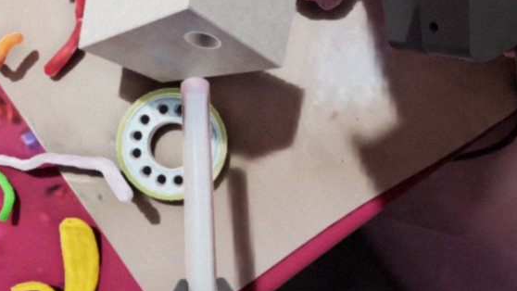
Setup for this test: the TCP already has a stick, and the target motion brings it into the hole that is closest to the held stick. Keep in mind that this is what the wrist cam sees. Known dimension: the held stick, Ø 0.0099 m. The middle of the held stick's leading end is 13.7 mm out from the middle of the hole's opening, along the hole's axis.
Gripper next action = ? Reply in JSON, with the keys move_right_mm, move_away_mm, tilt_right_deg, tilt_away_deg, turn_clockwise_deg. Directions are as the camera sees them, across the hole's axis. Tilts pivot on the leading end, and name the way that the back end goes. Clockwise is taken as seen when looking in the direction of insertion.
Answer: {"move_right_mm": -0.2, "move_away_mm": -4.3, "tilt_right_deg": -12, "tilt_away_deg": 15, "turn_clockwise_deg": 0}

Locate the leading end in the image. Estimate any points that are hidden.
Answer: (195, 84)

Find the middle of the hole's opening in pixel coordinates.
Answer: (202, 40)

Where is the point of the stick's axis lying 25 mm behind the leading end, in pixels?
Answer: (197, 152)

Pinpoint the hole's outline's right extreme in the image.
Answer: (219, 44)

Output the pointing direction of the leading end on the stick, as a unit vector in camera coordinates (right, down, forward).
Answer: [-0.03, -0.99, 0.16]

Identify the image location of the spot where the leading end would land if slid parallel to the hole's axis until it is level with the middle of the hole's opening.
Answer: (202, 45)
